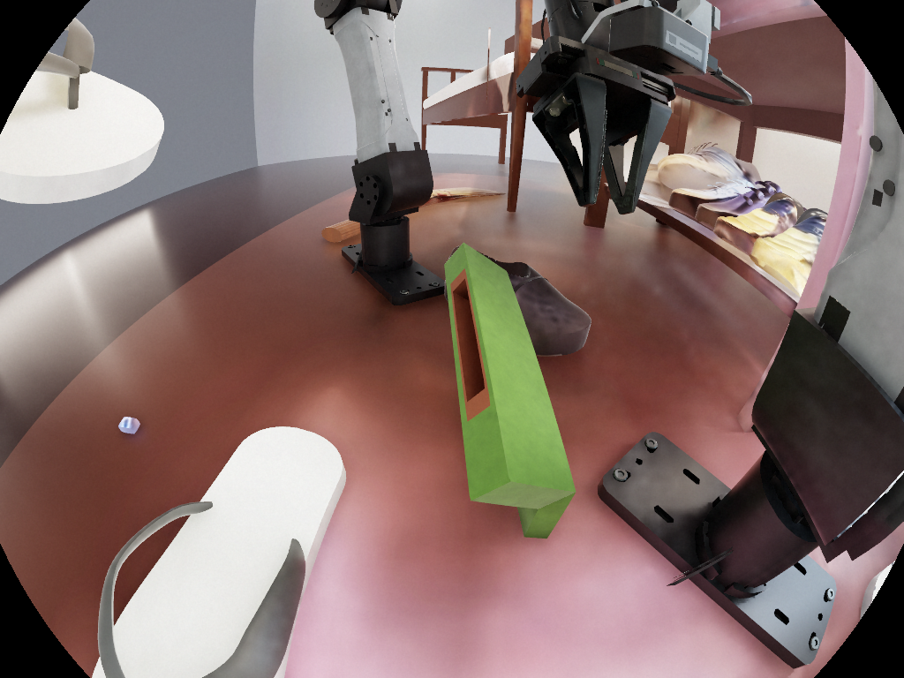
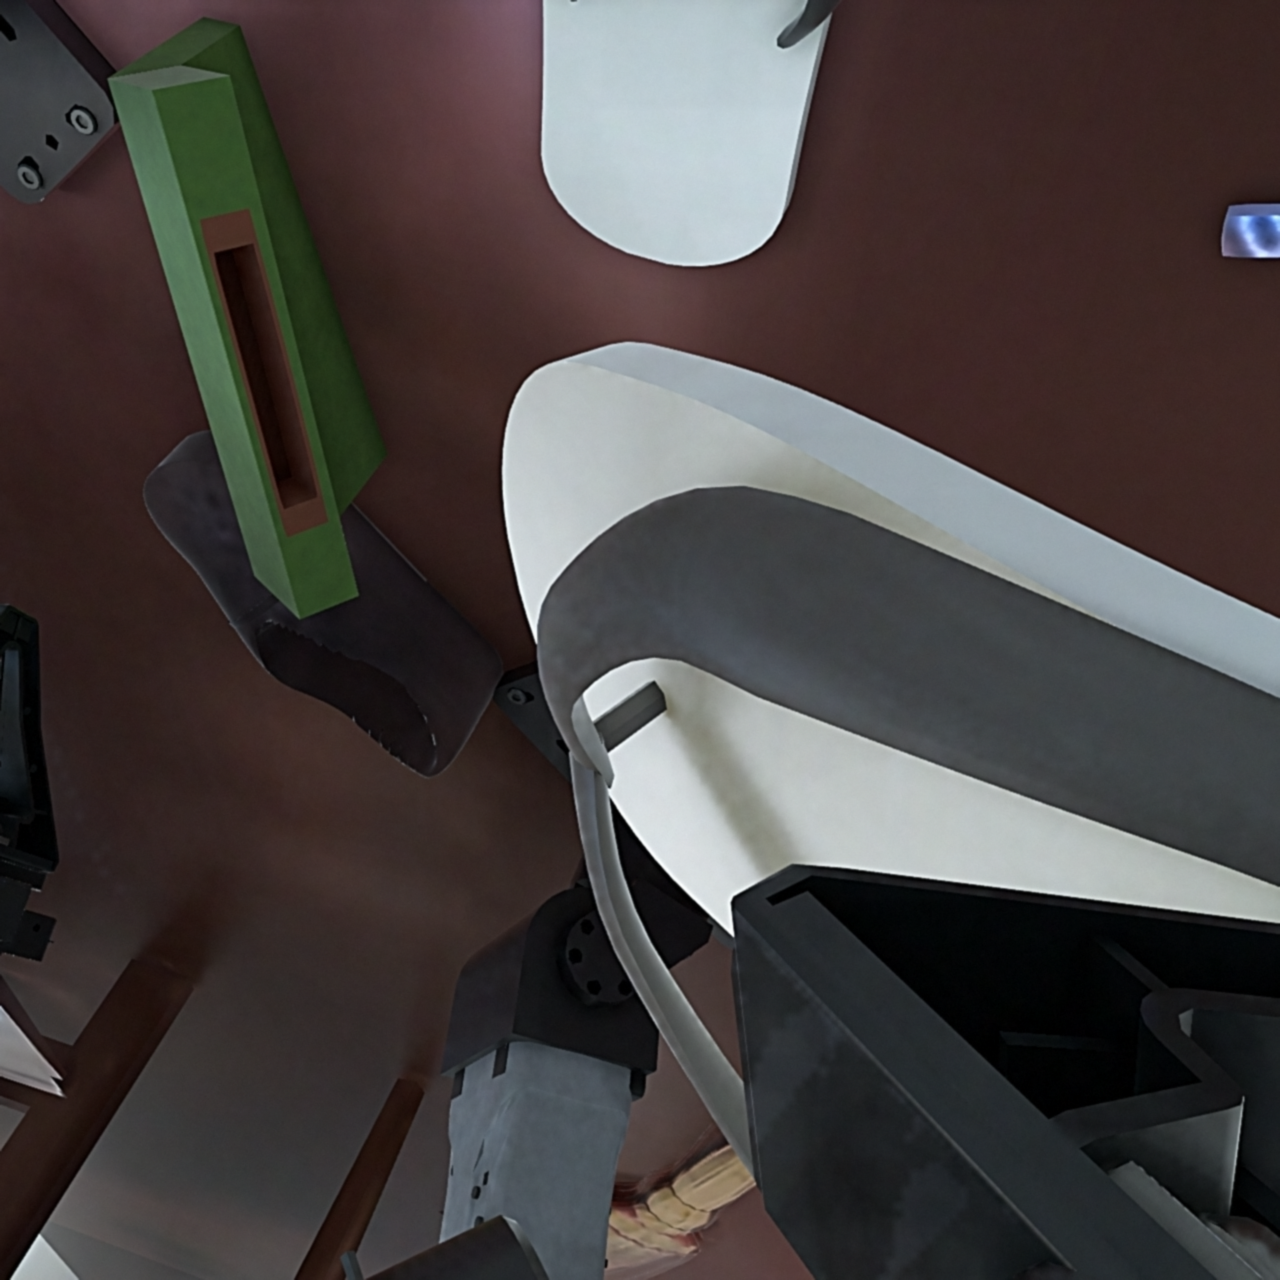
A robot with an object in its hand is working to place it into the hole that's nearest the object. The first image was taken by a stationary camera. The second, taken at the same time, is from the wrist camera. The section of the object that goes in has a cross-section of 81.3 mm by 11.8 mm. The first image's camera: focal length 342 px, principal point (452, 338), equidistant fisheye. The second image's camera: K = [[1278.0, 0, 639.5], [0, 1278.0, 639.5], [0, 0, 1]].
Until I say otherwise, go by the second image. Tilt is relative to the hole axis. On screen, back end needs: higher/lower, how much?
Lower, 6°

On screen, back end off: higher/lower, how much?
Higher, 6°

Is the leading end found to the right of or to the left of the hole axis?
Left

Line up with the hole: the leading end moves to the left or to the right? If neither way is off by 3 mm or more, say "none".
Right

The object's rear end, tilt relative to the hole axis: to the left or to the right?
Left

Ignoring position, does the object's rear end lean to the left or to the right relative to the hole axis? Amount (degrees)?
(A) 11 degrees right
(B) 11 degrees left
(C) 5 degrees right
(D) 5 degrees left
D

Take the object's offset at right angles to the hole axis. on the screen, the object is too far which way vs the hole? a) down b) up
b

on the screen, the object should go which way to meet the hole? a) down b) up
a
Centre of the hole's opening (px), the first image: (466, 331)
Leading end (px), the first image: (142, 163)
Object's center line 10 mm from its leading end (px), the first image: (126, 155)
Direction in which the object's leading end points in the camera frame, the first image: [0.73, 0.36, 0.58]
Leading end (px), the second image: (539, 560)
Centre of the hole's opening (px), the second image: (269, 382)
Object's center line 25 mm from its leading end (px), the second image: (598, 596)
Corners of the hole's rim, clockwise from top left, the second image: (212, 253), (254, 242), (319, 496), (283, 509)
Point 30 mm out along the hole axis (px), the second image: (308, 408)
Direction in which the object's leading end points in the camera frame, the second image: [-0.51, -0.32, 0.80]
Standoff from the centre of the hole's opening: 173 mm
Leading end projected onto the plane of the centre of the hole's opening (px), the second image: (233, 360)
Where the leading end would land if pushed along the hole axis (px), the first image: (479, 333)

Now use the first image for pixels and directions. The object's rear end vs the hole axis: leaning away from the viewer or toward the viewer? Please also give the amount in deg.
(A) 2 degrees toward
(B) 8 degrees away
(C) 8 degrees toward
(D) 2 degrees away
C

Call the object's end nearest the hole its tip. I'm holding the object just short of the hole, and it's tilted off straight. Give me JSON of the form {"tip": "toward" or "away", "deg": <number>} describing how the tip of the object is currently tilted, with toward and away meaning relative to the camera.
{"tip": "away", "deg": 8}
